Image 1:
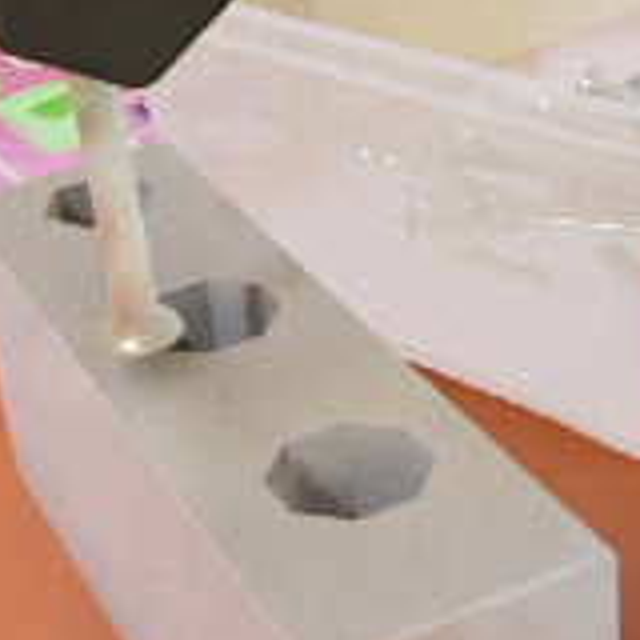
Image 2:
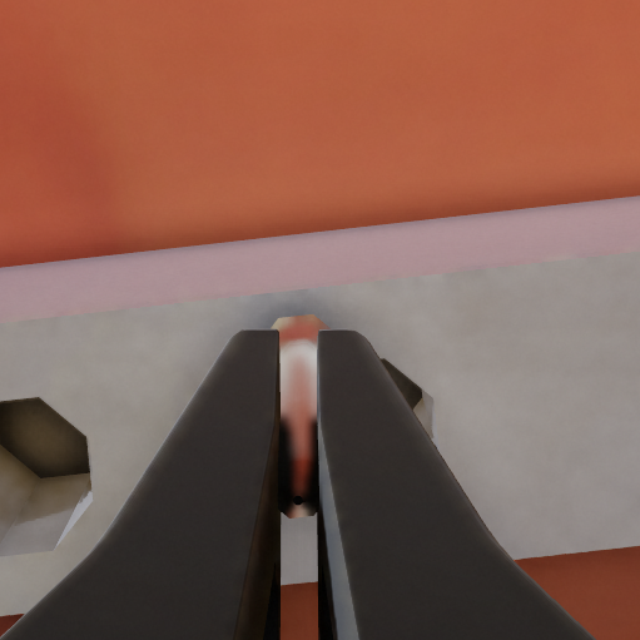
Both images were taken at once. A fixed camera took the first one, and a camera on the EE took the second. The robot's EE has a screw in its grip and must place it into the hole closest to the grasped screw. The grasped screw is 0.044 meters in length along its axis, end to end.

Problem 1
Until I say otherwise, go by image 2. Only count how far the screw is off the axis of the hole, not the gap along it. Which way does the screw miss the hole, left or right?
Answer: left

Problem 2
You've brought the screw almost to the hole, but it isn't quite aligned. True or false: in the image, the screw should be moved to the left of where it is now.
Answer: False

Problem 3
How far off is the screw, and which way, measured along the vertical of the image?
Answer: 7.4 mm toward the top

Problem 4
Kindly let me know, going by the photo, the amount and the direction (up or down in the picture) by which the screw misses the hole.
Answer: Up, 7.4 mm
